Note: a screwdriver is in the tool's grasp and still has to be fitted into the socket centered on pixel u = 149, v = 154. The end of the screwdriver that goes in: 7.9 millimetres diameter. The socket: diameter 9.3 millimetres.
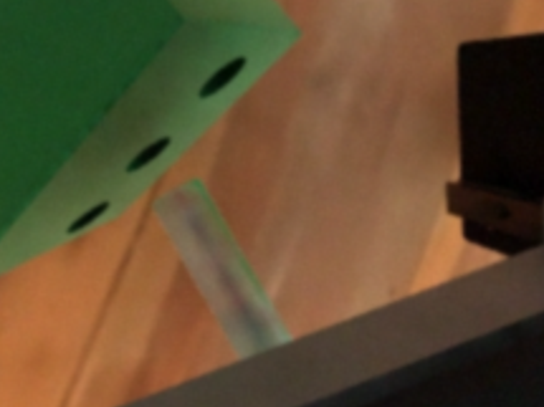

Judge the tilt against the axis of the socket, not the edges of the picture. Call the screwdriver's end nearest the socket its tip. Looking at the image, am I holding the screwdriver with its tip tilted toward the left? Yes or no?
No

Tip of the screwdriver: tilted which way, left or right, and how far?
9° to the right

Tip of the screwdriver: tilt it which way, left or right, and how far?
9° to the left

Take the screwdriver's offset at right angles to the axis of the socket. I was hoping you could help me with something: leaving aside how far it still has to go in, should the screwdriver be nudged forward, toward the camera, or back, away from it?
back

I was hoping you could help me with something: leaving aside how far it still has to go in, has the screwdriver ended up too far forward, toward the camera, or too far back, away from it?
forward

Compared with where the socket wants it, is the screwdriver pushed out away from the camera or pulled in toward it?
Pulled in
